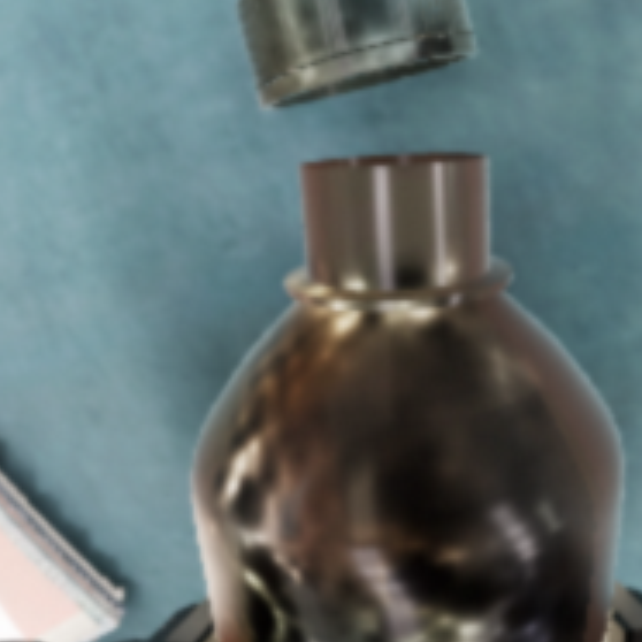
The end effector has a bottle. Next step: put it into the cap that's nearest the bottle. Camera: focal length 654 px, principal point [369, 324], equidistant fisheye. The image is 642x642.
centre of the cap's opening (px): [369, 80]
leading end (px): [392, 158]
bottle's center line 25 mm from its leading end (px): [401, 338]
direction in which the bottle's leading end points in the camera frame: [-0.06, -0.95, -0.30]
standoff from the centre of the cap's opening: 11.0 mm
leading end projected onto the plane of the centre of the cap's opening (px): [371, 78]
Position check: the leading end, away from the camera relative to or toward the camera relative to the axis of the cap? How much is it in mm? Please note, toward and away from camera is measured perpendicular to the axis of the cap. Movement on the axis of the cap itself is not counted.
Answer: Unclear from this view: somewhere between 14.0 mm toward and 16.0 mm away. A closer look or another angle would help.
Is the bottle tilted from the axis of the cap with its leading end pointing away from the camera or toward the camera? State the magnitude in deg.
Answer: 0.0 degrees
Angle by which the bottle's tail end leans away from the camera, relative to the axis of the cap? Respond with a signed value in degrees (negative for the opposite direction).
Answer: 0.0
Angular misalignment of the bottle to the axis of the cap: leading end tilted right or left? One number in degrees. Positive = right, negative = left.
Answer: 11.4
